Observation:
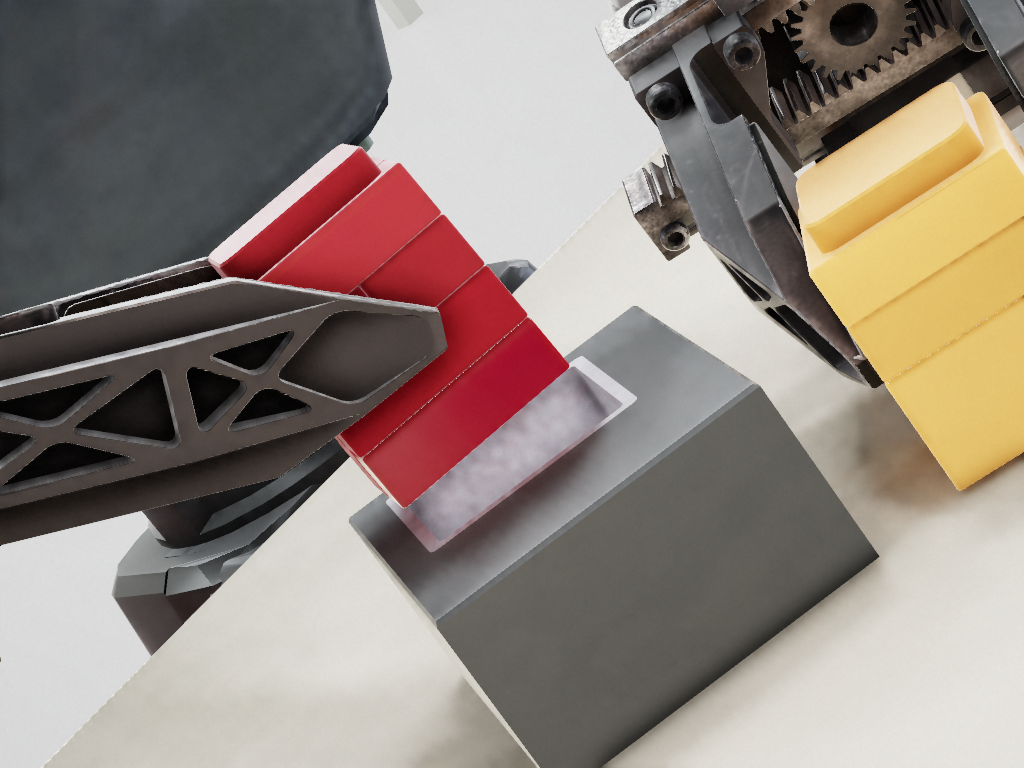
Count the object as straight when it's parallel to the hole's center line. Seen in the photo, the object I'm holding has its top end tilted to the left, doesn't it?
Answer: Yes
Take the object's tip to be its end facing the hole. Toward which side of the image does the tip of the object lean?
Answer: Right
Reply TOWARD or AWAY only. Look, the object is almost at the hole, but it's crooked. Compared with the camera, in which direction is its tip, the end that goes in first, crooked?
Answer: TOWARD
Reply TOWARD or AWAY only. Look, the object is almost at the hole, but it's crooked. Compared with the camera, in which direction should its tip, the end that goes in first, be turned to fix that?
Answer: AWAY
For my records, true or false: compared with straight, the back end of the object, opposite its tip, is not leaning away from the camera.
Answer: False
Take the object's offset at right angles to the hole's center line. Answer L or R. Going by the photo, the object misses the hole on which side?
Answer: L
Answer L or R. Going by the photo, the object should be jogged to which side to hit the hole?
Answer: R
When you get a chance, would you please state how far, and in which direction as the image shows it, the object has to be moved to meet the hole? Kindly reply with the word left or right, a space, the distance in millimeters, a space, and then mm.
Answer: right 2 mm
